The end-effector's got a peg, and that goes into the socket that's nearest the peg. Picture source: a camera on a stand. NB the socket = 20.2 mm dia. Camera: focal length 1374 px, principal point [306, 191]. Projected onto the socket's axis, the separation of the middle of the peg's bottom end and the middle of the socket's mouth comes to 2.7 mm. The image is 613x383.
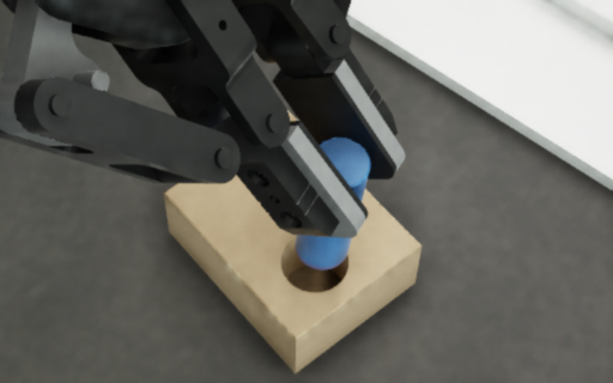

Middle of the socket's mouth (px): [314, 262]
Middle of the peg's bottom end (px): [321, 246]
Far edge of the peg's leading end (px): [322, 222]
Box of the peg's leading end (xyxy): [294, 222, 348, 270]
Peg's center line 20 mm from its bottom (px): [328, 214]
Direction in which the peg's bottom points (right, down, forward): [-0.09, 0.48, 0.87]
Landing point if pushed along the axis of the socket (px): [321, 250]
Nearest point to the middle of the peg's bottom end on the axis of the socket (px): [314, 257]
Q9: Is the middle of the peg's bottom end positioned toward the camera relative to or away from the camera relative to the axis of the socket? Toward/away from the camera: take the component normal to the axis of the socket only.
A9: Away
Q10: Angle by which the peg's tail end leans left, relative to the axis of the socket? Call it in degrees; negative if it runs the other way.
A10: -5
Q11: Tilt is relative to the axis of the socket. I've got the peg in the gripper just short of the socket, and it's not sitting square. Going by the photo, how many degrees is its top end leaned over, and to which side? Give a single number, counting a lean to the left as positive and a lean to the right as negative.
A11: -5°
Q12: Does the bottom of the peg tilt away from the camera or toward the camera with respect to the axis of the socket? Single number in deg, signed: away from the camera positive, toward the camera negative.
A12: 2
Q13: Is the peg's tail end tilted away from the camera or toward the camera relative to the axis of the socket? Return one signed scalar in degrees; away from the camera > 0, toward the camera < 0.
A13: -2
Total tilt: 5°
